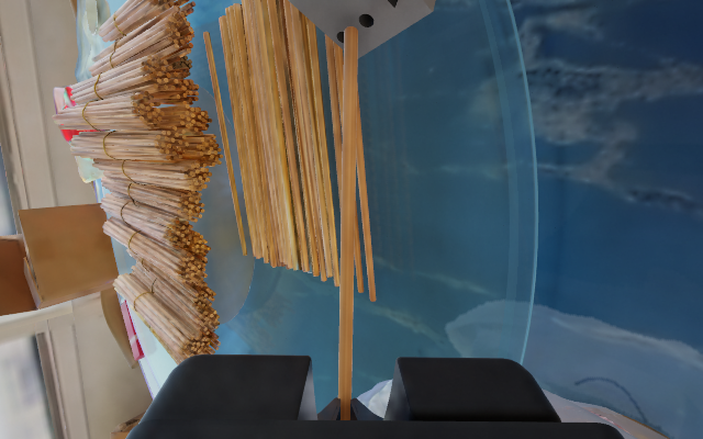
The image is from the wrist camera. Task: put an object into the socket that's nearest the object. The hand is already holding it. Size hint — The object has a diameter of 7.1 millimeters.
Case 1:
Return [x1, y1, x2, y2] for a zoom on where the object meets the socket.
[310, 0, 420, 110]
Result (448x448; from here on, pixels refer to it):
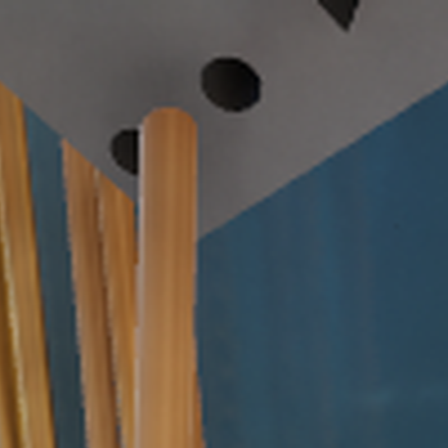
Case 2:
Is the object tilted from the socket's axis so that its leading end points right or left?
left
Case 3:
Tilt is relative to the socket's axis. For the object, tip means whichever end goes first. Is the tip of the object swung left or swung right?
It's swung left.
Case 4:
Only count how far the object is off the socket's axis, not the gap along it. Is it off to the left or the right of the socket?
left
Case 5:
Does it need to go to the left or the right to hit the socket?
right
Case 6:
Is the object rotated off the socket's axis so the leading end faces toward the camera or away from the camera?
toward
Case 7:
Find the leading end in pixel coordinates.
(169, 125)
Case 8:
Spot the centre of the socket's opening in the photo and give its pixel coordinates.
(231, 84)
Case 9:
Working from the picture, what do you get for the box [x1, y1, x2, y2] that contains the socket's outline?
[200, 56, 261, 112]
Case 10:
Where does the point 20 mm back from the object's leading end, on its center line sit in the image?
(166, 272)
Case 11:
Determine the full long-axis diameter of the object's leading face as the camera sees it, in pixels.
56
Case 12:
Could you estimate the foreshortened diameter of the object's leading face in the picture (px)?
39
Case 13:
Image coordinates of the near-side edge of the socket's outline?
(239, 59)
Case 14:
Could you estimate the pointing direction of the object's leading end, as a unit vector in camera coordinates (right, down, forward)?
[0.02, -0.99, 0.14]
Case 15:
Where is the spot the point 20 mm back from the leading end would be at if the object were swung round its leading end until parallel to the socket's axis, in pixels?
(130, 252)
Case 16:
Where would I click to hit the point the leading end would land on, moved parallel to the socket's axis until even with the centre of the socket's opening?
(185, 72)
